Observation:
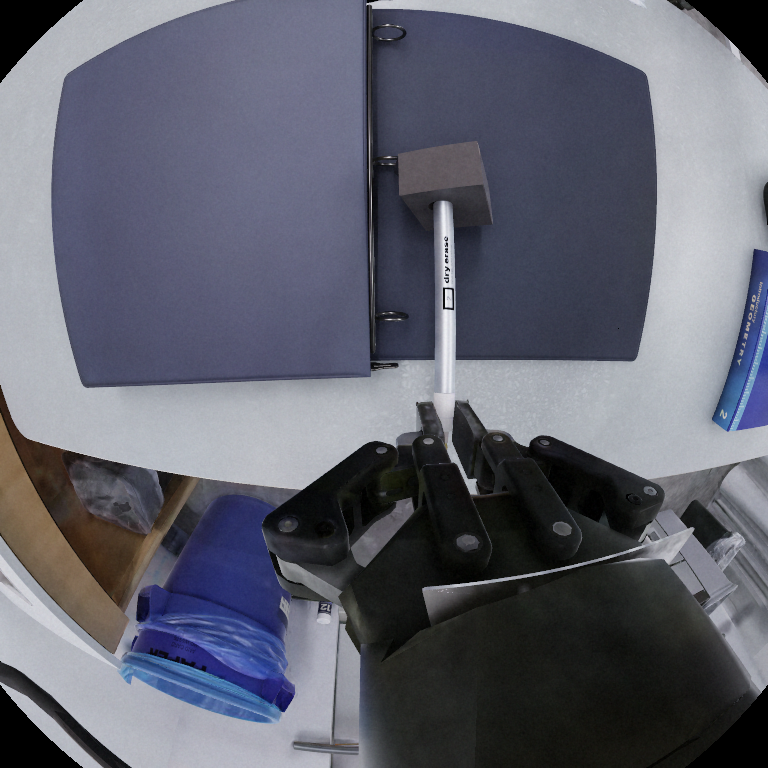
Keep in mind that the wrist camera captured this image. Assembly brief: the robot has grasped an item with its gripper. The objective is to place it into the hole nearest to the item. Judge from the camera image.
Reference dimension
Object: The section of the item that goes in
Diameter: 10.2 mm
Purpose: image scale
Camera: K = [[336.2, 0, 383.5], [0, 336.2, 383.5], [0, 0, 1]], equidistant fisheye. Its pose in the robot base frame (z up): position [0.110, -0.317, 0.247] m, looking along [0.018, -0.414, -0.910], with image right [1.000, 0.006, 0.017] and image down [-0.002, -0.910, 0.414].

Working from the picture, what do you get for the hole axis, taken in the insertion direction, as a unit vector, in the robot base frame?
[0.00, 0.92, -0.39]
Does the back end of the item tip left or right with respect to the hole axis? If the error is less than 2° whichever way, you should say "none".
none
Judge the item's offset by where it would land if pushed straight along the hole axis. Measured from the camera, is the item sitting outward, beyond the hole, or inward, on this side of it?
Inward
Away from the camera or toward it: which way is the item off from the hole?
toward
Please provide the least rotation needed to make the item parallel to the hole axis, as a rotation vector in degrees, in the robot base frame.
[-2, 0, 1]
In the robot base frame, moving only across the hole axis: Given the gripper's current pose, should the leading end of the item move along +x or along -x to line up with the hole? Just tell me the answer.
-x
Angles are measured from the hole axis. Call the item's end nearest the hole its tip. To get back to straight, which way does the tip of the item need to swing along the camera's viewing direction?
Away from the camera
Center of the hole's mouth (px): x=439, y=206
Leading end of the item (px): x=442, y=203
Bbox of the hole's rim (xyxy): [428, 201, 450, 211]
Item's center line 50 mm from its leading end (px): x=445, y=293
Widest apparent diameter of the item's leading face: 19 px
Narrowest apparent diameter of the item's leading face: 8 px
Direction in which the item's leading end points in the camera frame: [0.01, -1.00, -0.06]
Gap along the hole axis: 1 mm
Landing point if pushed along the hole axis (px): x=442, y=202
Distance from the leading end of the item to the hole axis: 5 mm
